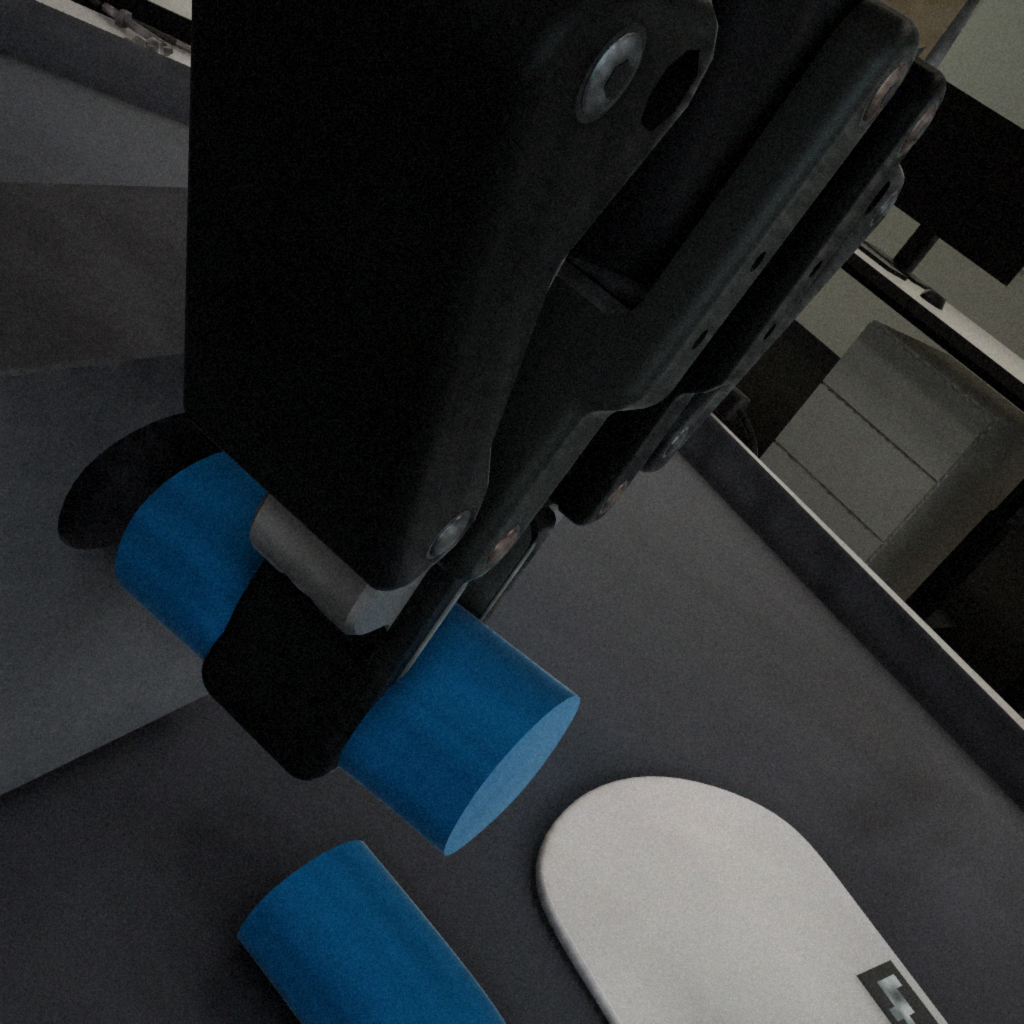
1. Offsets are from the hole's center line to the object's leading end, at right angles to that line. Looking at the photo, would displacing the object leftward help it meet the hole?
Yes
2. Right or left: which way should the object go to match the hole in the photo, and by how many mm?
Left, 0.8 mm
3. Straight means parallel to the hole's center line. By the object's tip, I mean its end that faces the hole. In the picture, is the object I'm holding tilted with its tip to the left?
Yes
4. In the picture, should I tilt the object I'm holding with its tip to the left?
No
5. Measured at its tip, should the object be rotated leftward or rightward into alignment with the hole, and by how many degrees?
Rightward, 5°
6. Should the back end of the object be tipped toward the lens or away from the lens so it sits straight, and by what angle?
Away from the lens, 3°
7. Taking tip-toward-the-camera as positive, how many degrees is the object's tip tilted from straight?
-3 degrees
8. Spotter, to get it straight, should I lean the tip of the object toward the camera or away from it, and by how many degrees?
Toward the camera, 3°
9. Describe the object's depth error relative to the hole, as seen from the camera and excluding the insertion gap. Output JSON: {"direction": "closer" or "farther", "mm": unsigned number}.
{"direction": "farther", "mm": 2.9}
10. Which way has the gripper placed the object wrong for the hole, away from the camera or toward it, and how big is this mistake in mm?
Away from the camera, 2.9 mm.
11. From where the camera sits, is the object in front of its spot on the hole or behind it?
behind
